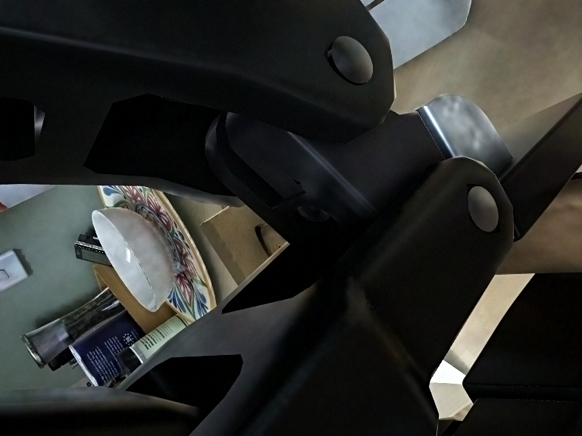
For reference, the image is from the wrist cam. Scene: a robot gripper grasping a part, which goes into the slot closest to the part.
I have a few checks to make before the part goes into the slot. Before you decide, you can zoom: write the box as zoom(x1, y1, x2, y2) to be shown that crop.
zoom(220, 180, 330, 290)
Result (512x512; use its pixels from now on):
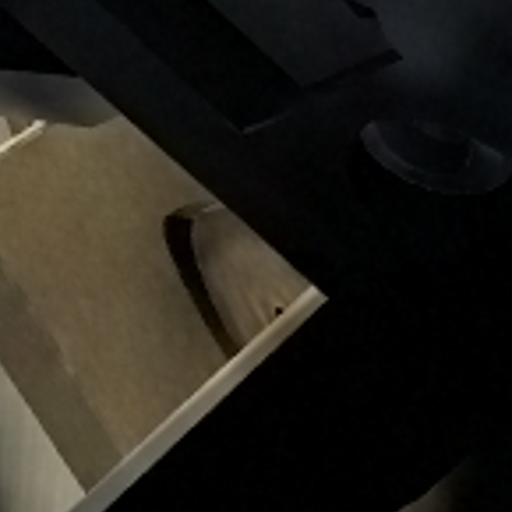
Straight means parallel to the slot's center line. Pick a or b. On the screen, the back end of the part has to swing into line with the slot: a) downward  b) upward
b
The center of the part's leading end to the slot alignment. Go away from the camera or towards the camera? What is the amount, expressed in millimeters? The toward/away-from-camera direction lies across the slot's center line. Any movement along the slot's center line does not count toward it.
1.5 mm away
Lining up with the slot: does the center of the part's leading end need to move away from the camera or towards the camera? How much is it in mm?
1.5 mm away
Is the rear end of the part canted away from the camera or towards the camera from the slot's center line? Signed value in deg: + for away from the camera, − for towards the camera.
-13
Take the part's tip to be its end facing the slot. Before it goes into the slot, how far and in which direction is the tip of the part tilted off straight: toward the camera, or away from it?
13° away from the camera
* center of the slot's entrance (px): x=267, y=316
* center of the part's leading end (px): x=265, y=309
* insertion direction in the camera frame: [-0.50, 0.18, 0.85]
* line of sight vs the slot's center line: 29 degrees
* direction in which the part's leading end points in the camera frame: [-0.31, 0.08, 0.95]
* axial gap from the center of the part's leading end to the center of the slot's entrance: 2.7 mm
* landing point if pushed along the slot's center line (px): x=254, y=312
